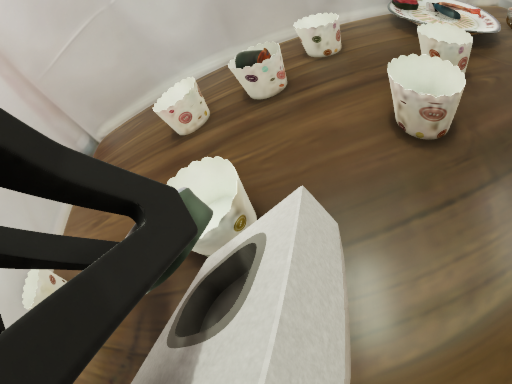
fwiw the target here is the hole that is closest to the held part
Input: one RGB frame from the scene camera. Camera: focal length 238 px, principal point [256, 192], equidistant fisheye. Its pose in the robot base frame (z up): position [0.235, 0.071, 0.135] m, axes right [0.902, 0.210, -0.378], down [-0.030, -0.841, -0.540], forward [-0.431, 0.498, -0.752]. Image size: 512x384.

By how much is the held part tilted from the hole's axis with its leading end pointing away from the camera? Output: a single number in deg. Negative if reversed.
3

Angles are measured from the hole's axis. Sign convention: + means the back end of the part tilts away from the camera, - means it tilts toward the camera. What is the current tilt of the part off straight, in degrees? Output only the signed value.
-3

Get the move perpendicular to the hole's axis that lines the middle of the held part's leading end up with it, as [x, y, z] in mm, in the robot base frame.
[0.7, -0.9, 1.0]

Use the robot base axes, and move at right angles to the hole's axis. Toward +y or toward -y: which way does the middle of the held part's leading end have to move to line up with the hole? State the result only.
-y

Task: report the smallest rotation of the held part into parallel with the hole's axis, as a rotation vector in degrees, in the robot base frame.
[-2, -3, 0]

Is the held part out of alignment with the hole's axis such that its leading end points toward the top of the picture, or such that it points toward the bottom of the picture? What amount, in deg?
up, 1 degree

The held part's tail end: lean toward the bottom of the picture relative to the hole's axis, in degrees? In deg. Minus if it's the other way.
1

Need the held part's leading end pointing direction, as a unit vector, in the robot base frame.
[0.52, -0.34, -0.79]

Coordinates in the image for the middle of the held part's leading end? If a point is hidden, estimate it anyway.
[176, 254]

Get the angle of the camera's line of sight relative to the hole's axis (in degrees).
73 degrees

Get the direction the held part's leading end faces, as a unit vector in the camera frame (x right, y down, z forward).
[0.69, 0.69, 0.20]

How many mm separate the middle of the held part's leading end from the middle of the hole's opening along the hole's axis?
16.7 mm

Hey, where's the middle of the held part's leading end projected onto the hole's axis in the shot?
[175, 256]

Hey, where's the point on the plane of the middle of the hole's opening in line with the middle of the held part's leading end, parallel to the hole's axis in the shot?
[214, 287]

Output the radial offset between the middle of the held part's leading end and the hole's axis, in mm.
1.5 mm
